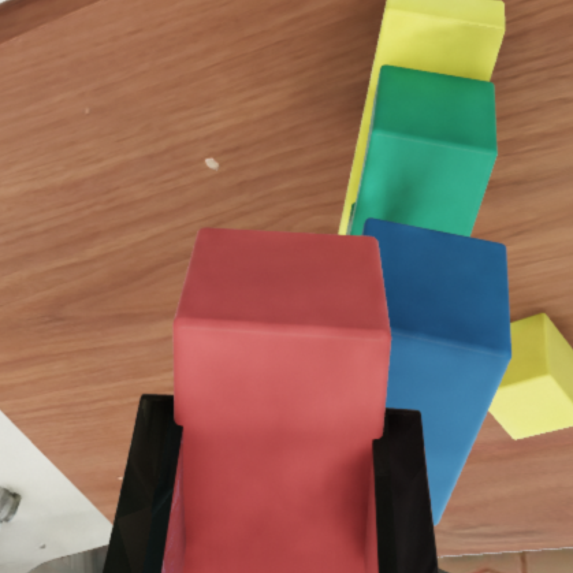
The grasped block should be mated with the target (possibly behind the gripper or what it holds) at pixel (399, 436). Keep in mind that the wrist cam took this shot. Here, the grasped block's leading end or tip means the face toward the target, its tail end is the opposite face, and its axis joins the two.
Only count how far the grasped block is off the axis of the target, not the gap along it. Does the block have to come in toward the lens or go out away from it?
out

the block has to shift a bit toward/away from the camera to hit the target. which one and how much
away, 26 mm

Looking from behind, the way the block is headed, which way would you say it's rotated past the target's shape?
Counterclockwise.

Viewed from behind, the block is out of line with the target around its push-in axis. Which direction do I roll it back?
Clockwise

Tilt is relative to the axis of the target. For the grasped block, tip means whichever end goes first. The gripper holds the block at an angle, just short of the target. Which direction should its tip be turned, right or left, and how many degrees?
Right, 6 degrees

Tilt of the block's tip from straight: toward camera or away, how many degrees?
Away, 17°

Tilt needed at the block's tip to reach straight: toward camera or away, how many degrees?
Toward, 17°

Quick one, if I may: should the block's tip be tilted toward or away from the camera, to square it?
Toward

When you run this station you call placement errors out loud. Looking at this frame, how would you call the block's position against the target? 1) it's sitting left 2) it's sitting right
1
